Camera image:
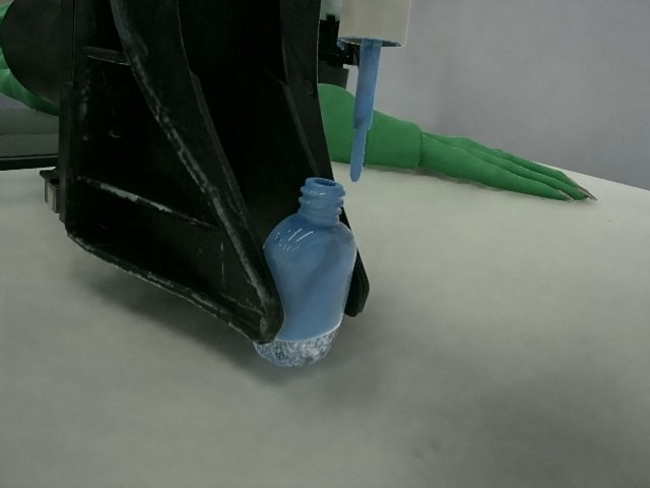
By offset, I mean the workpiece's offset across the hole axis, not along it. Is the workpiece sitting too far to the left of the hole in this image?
No
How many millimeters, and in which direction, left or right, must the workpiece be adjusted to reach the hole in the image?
7.8 mm, left
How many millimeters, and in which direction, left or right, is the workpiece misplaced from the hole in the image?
7.8 mm, right
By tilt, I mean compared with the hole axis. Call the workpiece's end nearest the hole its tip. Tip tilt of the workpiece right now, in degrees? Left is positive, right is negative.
-4°
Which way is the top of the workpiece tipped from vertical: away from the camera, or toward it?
away
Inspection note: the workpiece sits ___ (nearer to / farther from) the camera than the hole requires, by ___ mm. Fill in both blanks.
Nearer to, 6.4 mm
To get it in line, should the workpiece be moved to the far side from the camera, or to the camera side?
To the far side from the camera, 6.4 mm.
